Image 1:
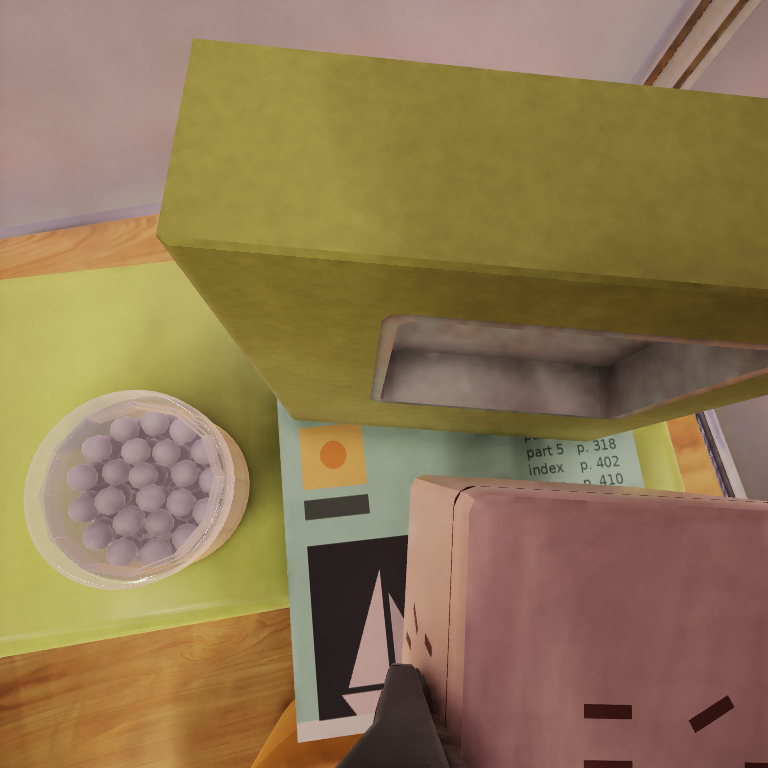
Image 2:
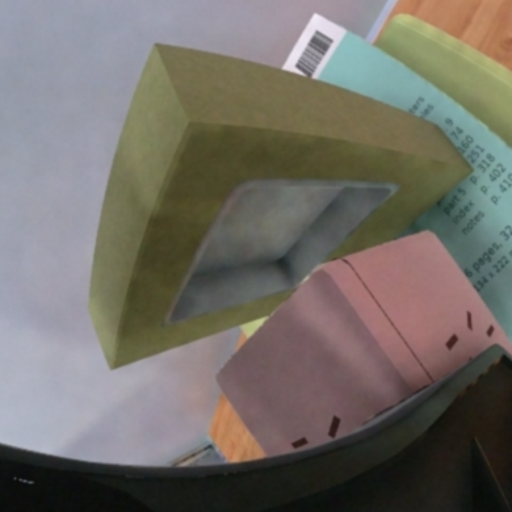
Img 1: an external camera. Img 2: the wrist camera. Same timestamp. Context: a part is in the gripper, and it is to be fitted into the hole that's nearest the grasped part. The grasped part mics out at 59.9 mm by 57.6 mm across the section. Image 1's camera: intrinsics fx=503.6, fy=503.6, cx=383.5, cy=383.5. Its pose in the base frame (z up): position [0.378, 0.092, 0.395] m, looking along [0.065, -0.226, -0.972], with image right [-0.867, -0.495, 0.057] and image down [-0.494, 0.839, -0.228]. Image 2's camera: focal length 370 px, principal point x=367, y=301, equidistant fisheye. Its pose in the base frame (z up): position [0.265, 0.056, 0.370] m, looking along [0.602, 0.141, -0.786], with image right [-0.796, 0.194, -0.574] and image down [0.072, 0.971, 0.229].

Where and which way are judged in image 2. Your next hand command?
Swing the part's back end 4.0° left and 3.1° to the near side, pivoting on its leading end. Shift the part 0.47 cm left and 0.60 cm to the far side. Then push it straight in.
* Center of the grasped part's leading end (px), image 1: x=575, y=486
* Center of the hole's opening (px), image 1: x=536, y=383
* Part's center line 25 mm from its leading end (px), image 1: x=574, y=616
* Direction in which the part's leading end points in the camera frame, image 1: [0.06, -0.99, 0.15]
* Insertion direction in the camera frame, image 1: [0.07, -0.97, 0.23]
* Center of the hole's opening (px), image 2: x=277, y=254
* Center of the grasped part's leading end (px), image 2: x=321, y=298
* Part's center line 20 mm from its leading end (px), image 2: x=360, y=354
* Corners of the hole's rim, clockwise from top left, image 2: x=241, y=187, x=395, y=188, x=295, y=286, x=166, y=324
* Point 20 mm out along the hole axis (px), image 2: x=308, y=306
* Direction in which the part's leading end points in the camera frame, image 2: [-0.58, -0.81, 0.07]
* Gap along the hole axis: 2.12 cm
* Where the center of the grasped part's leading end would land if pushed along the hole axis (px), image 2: x=287, y=240
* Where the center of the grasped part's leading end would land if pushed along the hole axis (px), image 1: x=573, y=385
